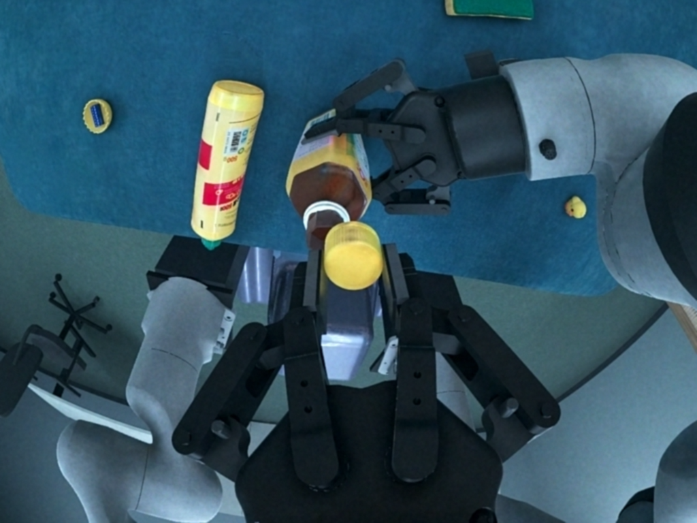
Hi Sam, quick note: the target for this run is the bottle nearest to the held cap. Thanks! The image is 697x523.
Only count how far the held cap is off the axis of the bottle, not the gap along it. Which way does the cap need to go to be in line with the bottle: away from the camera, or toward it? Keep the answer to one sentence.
It needs to go away from the camera.

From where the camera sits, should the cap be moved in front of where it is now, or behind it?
behind

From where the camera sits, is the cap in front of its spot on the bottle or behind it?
in front

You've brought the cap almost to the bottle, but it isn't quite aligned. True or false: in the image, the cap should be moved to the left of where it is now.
True

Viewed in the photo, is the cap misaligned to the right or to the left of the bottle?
Right

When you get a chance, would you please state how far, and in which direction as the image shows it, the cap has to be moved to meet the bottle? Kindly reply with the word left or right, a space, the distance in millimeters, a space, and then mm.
left 15 mm

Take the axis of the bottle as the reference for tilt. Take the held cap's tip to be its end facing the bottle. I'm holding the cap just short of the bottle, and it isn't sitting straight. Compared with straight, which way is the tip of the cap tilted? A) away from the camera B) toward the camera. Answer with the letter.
A

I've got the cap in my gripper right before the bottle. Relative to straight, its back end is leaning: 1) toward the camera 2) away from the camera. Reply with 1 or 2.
1
